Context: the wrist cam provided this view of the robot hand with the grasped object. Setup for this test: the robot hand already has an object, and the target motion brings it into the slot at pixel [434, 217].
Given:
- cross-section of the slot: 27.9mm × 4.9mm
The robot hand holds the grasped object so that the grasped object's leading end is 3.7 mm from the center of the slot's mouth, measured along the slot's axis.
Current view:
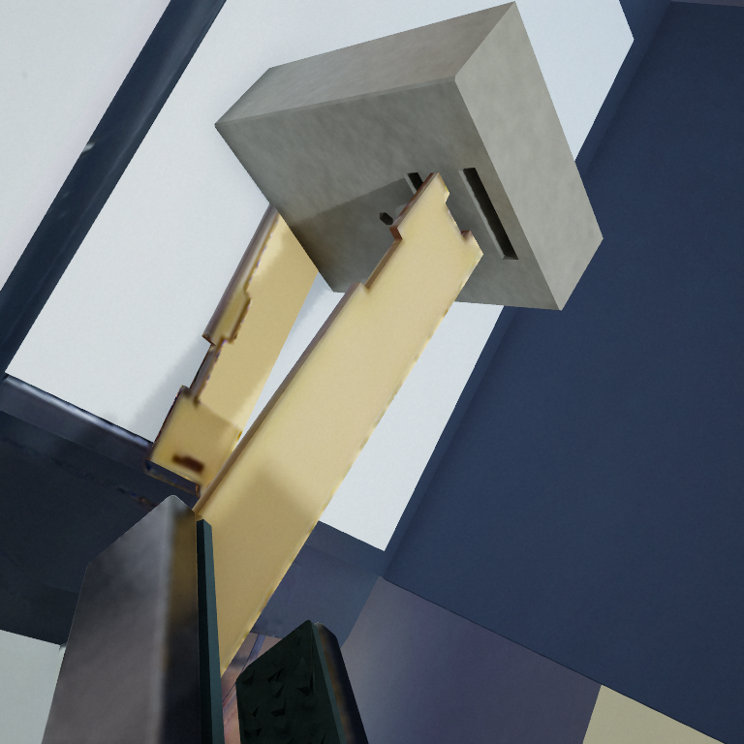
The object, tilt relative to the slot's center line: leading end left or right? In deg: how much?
Left, 1 deg
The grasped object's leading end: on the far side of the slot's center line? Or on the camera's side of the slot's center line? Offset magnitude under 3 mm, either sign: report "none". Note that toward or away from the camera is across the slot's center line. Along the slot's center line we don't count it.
Camera's side
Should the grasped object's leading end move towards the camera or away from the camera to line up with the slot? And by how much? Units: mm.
Away, 11.6 mm
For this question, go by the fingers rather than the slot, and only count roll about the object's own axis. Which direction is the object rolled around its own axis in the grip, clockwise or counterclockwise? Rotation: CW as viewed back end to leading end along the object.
Clockwise
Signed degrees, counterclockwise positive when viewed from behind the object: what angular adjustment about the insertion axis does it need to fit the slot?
-2
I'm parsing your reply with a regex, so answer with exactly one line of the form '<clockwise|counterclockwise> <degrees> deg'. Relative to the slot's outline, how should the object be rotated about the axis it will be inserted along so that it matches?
clockwise 2 deg
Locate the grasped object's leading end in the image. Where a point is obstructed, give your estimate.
(458, 214)
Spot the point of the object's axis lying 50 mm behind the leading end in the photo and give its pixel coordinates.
(348, 377)
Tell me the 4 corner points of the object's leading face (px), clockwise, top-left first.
(430, 172), (438, 171), (484, 253), (476, 253)
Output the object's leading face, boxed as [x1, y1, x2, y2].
[430, 171, 484, 253]
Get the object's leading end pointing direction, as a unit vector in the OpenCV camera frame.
[0.50, -0.77, 0.40]
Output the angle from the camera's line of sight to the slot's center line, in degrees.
54 deg
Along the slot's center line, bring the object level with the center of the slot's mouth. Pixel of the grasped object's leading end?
(465, 204)
